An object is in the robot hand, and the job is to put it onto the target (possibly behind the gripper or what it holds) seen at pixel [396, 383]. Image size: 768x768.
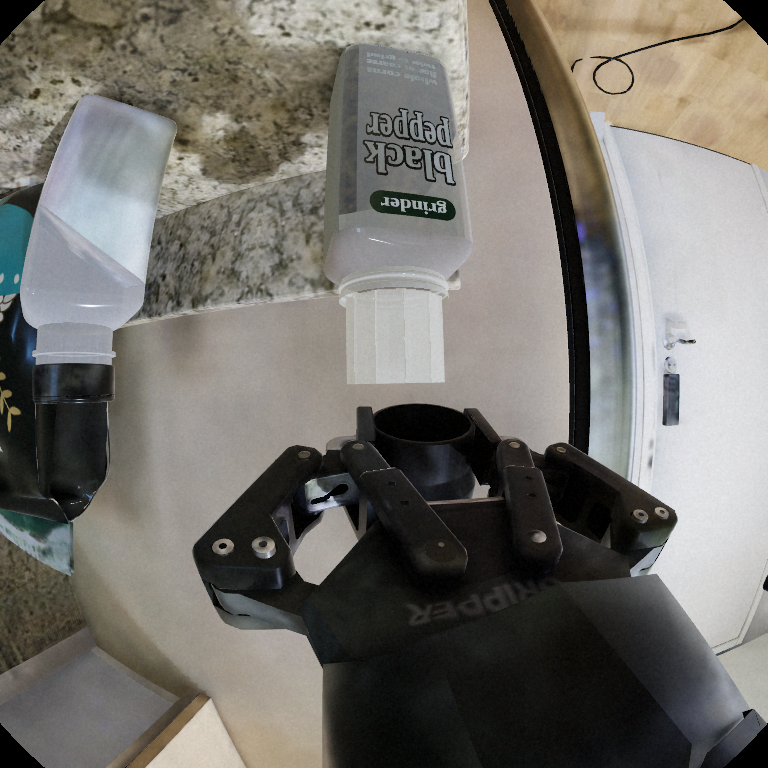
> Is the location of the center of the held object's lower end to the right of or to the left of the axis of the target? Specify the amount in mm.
right, 10.9 mm

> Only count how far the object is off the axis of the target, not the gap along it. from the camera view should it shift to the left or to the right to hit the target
to the left

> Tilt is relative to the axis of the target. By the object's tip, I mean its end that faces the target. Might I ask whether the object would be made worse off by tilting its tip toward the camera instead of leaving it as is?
Yes

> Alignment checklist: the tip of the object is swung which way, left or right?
right

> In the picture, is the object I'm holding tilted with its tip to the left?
No
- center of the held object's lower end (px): (422, 420)
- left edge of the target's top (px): (348, 384)
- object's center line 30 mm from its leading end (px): (418, 478)
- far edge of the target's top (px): (398, 383)
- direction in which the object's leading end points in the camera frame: [0.01, -0.96, -0.29]
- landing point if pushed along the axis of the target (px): (421, 383)
